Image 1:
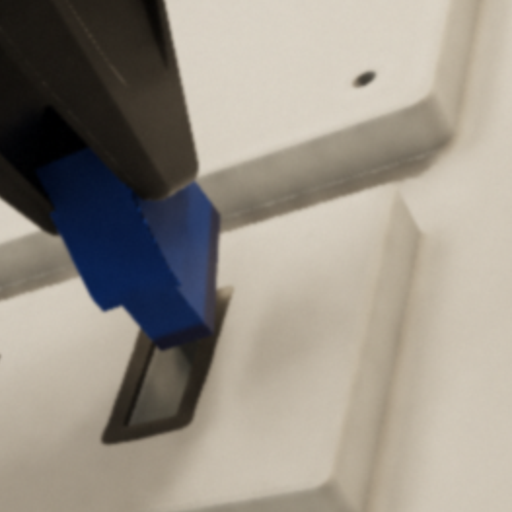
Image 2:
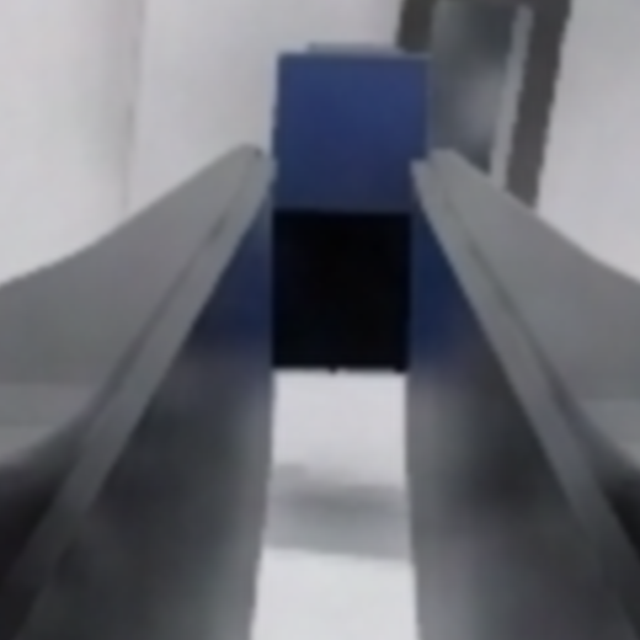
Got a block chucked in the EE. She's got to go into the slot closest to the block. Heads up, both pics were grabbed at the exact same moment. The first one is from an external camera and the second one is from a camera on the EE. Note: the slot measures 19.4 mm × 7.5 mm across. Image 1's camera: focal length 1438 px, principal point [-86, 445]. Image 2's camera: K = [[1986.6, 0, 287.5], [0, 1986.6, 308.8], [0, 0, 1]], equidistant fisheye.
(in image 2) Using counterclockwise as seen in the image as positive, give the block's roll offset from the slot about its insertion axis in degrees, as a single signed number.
5.7
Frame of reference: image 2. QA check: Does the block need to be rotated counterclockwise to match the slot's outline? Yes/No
No
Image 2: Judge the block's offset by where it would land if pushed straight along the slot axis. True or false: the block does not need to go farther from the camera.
False
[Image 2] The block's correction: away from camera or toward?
Away from the camera.
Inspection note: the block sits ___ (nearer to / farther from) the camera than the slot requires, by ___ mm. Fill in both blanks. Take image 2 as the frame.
Nearer to, 1 mm
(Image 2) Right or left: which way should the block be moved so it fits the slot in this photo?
right
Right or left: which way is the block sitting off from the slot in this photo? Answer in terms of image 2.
left
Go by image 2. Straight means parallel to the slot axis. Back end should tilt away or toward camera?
away
